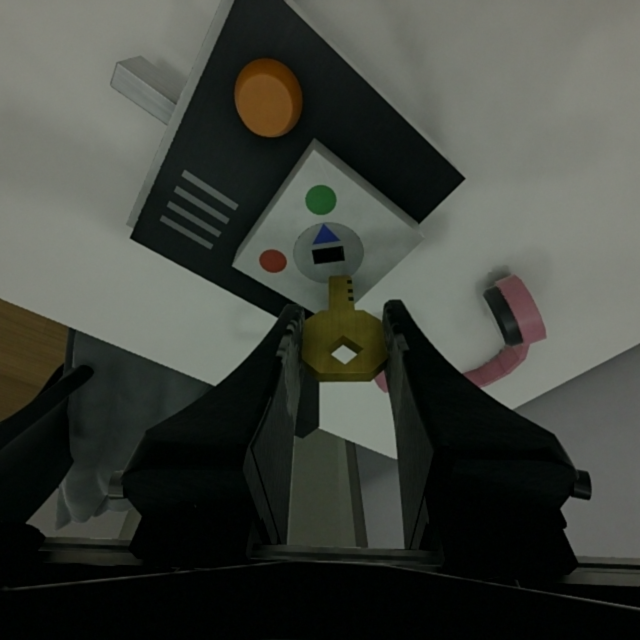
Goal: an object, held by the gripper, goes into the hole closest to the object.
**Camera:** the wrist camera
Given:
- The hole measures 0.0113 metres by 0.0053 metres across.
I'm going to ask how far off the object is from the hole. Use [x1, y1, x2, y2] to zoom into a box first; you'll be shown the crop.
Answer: [290, 230, 430, 370]
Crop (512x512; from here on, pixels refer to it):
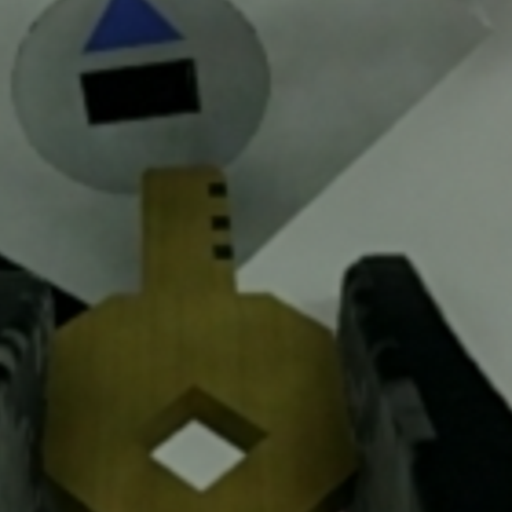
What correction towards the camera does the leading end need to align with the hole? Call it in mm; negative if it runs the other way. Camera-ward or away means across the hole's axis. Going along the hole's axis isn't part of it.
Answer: 7.7
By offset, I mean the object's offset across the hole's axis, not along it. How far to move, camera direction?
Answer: 7.7 mm toward the camera.
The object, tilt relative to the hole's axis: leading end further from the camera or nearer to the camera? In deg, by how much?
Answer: 0.5° nearer
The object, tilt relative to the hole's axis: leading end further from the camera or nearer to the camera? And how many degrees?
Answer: 0.5° nearer
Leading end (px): (181, 172)
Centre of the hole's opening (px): (140, 92)
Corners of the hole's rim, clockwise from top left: (85, 76), (189, 62), (195, 108), (93, 121)
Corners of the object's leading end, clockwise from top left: (142, 162), (220, 161), (219, 182), (142, 183)
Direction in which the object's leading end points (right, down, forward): [0.01, -0.68, 0.74]
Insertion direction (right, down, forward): [0.00, -0.67, 0.74]
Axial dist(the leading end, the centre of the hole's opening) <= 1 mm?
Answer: No
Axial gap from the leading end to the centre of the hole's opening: 5.4 mm
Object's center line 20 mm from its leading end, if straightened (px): (188, 282)
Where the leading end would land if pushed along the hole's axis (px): (179, 146)
